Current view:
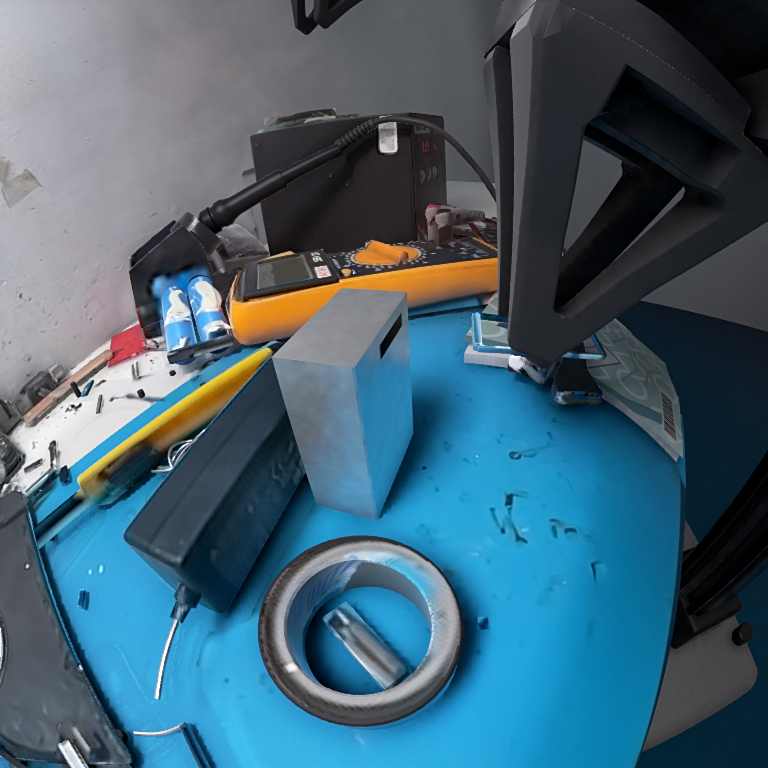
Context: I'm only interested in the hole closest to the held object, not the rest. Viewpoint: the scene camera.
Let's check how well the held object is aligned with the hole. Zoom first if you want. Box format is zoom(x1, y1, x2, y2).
zoom(330, 90, 670, 430)
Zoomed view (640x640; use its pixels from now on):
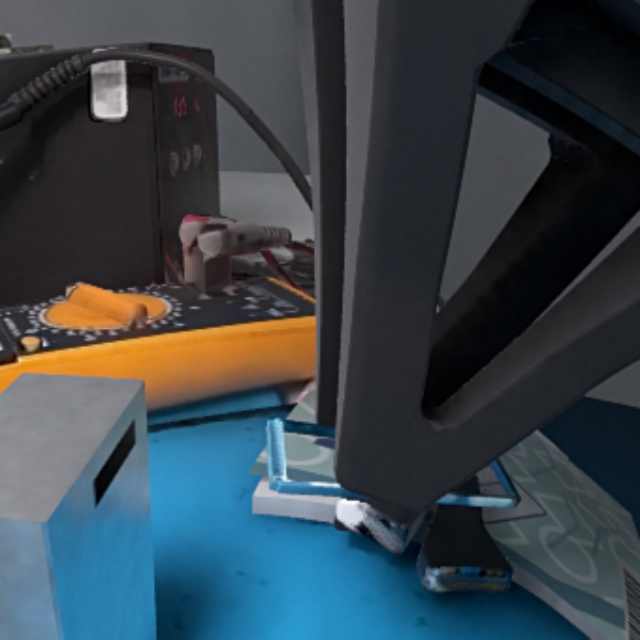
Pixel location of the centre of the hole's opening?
(116, 460)
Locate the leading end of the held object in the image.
(268, 452)
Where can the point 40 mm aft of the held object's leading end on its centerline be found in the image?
(511, 492)
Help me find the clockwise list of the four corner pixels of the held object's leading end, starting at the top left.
(267, 416), (270, 483), (267, 492), (265, 425)
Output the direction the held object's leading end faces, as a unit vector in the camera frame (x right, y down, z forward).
[-0.99, -0.13, 0.08]
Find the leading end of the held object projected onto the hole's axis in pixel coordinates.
(266, 477)
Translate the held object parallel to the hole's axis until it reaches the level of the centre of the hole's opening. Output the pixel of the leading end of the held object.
(114, 436)
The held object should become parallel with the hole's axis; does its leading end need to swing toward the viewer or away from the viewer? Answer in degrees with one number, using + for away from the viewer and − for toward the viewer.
+12.9
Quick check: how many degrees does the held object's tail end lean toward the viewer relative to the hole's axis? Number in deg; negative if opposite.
-12.9
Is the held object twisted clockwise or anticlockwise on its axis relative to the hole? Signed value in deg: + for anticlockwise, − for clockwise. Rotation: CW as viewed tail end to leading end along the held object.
+6.9
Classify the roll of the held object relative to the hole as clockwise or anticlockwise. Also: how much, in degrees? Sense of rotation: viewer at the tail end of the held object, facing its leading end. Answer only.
anticlockwise, 6.9°
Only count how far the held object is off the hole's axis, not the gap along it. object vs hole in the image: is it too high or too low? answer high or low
high
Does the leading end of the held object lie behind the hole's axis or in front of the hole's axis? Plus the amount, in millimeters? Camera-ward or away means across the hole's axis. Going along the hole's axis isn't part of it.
in front, 1.9 mm
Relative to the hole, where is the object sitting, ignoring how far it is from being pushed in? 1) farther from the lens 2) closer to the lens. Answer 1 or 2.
2
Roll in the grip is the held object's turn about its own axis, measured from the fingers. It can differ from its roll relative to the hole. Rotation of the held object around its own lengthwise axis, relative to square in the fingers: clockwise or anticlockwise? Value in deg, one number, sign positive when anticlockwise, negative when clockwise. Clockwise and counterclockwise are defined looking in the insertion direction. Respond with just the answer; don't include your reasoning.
+7.9
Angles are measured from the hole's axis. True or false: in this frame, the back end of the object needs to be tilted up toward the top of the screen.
True
